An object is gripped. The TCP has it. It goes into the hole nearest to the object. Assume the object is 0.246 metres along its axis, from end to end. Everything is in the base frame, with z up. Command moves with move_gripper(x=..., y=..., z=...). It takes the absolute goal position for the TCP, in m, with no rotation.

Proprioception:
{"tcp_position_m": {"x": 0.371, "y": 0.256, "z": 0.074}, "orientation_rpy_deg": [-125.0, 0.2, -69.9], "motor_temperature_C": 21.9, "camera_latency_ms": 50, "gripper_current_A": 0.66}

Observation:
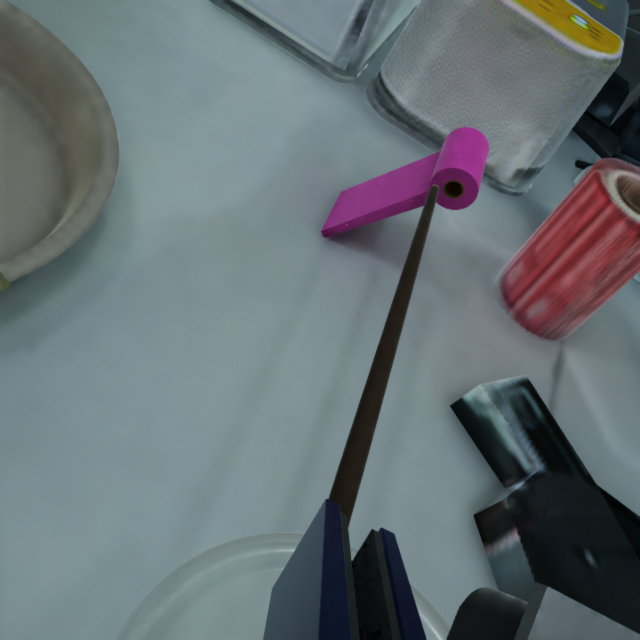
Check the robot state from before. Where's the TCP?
{"x": 0.371, "y": 0.256, "z": 0.074}
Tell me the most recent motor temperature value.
21.9 C
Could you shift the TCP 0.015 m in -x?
move_gripper(x=0.356, y=0.256, z=0.074)
